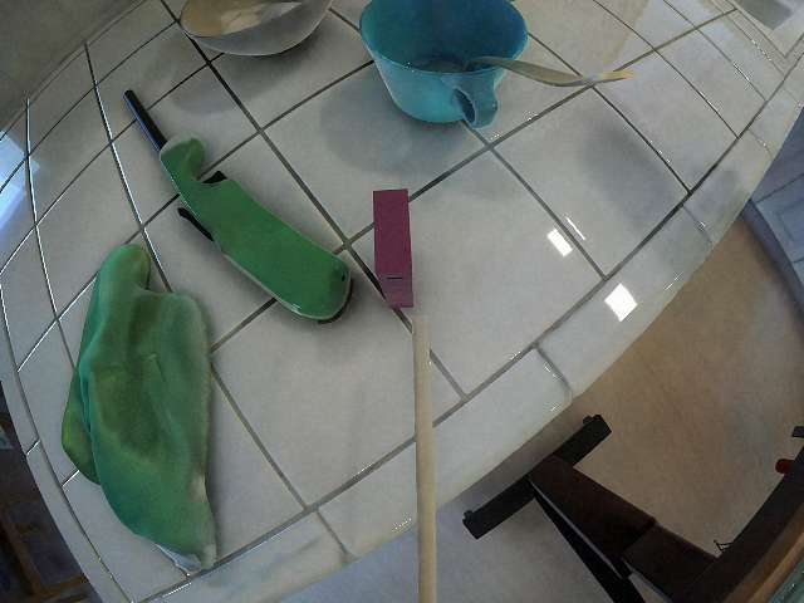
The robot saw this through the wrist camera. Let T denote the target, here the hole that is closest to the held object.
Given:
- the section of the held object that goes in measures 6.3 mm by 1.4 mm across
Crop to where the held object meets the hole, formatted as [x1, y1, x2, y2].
[340, 250, 470, 380]
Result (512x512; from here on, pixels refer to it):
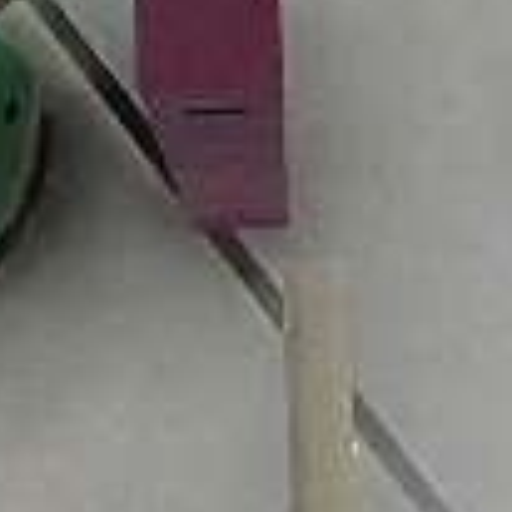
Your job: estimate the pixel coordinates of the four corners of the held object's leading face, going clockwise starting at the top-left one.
(281, 258), (345, 256), (345, 262), (282, 264)
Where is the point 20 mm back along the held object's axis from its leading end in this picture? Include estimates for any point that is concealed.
(320, 454)
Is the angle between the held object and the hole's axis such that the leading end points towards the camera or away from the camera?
away
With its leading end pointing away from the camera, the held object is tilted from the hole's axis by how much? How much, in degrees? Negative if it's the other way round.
16
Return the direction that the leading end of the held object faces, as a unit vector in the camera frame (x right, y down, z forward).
[-0.02, -0.90, 0.44]
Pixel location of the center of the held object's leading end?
(313, 260)
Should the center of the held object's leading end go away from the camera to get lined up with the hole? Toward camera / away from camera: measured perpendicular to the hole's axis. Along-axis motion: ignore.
no
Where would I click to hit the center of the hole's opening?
(217, 112)
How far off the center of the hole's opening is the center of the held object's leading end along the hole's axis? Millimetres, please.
14.5 mm
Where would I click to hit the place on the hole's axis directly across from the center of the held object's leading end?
(223, 258)
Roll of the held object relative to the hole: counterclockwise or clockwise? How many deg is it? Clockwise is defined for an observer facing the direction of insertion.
Can't tell exactly from this view: somewhere between 27 degrees clockwise and 10 degrees counterclockwise. A closer look or another angle would help.
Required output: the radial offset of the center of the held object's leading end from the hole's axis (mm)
9.8 mm
